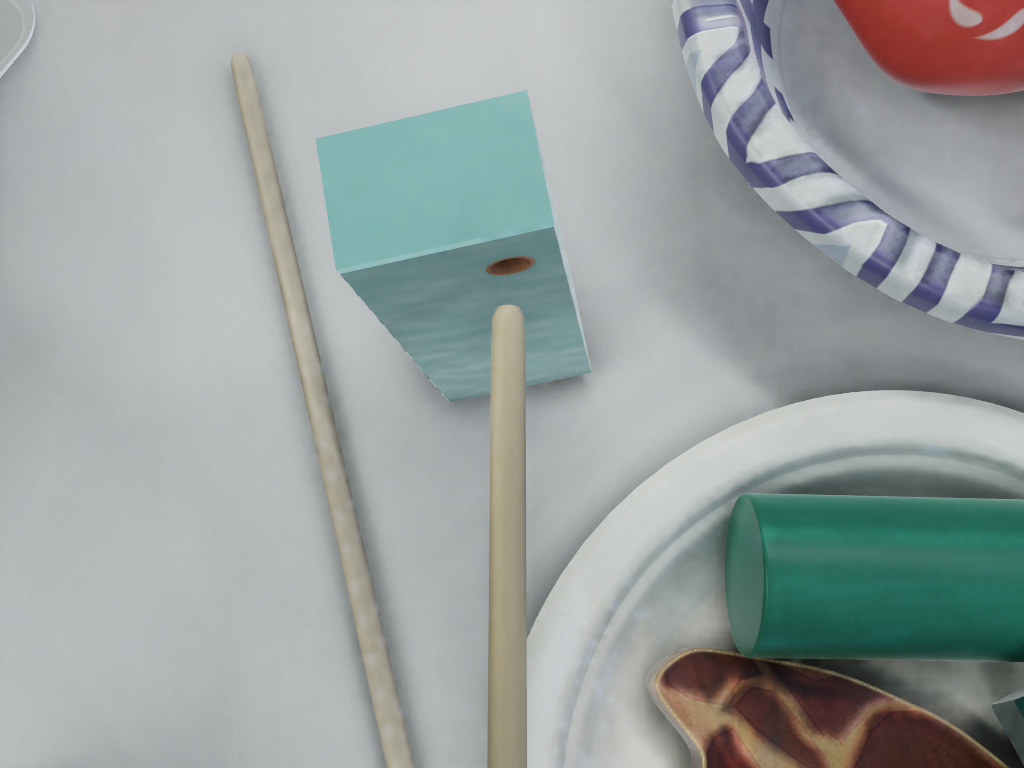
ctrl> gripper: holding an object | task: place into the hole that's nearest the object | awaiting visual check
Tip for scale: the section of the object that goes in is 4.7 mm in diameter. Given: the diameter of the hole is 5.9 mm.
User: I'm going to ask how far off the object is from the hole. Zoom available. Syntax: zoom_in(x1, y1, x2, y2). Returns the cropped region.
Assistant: zoom_in(370, 120, 700, 450)
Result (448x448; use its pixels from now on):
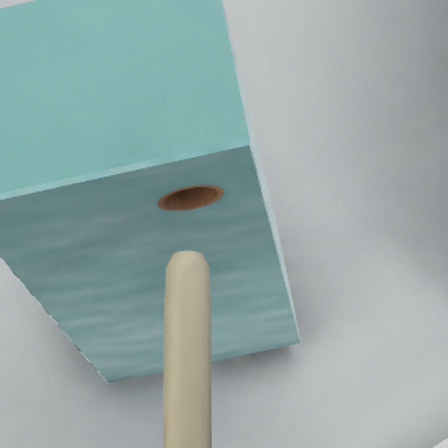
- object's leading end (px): [187, 256]
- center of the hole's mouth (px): [190, 198]
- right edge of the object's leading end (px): [209, 256]
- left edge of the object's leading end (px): [166, 257]
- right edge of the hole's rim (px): [218, 192]
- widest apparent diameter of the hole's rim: 56 px
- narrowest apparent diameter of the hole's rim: 19 px
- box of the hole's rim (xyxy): [162, 187, 218, 208]
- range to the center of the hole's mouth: 16.9 cm
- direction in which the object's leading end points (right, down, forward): [0.00, -0.95, 0.32]
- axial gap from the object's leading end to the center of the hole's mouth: 7 mm
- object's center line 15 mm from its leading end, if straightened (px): [214, 396]
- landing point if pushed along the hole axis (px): [175, 191]

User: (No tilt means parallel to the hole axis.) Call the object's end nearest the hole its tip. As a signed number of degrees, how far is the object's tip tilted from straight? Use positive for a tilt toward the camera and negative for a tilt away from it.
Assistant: -5.1°

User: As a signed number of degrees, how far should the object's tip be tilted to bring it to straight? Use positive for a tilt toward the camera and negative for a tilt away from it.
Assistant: +5.1°

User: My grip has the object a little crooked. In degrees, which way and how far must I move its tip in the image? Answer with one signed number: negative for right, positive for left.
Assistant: 10.2°

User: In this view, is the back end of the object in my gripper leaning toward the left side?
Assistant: Yes

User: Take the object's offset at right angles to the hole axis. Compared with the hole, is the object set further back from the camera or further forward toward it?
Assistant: Further forward

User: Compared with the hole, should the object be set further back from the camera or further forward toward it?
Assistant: Further back
